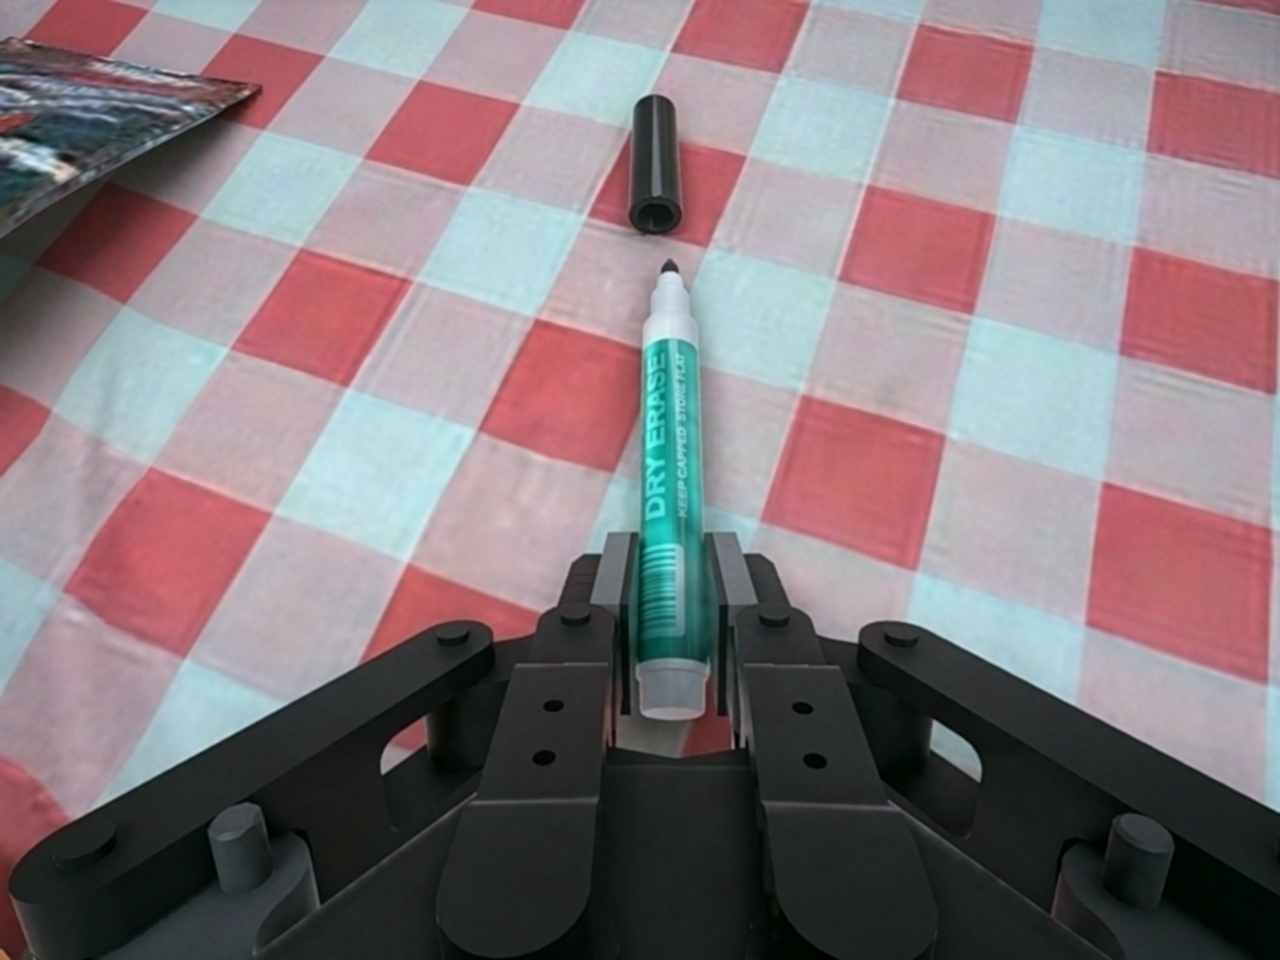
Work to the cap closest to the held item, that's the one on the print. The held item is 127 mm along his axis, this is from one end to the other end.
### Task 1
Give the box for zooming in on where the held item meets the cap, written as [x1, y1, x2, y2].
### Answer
[560, 130, 760, 330]
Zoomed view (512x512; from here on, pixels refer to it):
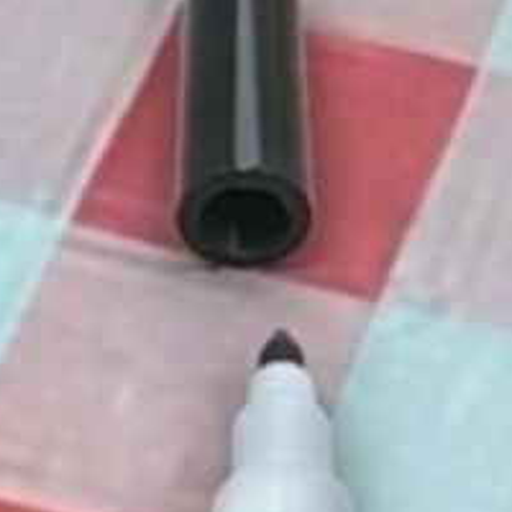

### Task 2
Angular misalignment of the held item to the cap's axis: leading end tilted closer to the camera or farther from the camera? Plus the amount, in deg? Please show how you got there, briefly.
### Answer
If it were straight, the held item would be seen about 50° from end-on
It's seen about 42° from end-on
Its rear end leans 50 - 42 = 8° closer to the camera, so its leading end points farther from the camera
Final answer: farther, 8°

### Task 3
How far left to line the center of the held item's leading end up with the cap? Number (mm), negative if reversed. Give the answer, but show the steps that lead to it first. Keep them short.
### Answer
Leading end at (281, 332), cap at (244, 221)
Gap along the axis ≈ 18.4 mm
Pushed straight in, it lands at (279, 206)
Its miss has a component of 34.9 px right
Scale that way ≈ 8.51 px/mm
Offset = 34.9 / 8.51 = 4.1 mm
Final answer: +4.1

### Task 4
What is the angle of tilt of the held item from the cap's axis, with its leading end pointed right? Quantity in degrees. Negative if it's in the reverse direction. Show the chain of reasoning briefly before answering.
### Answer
Leading end at (281, 332)
20 mm back along its center line: (281, 463)
If it were straight, that would be at (283, 479)
The difference has a component of 1.8 px left
At about 9.26 px/mm, that's 1.8 / 9.26 = 0.2 mm
Its rear end leans asin(0.2 / 20) = 1° that way, so its leading end points right
Final answer: +1

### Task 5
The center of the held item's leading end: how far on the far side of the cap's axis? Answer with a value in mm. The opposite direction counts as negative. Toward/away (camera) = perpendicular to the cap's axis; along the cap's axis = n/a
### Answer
-2.3
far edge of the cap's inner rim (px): (245, 255)
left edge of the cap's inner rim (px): (197, 223)
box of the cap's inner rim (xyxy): [198, 187, 290, 254]
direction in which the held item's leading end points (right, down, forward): [0.02, -0.86, 0.50]
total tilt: 7°
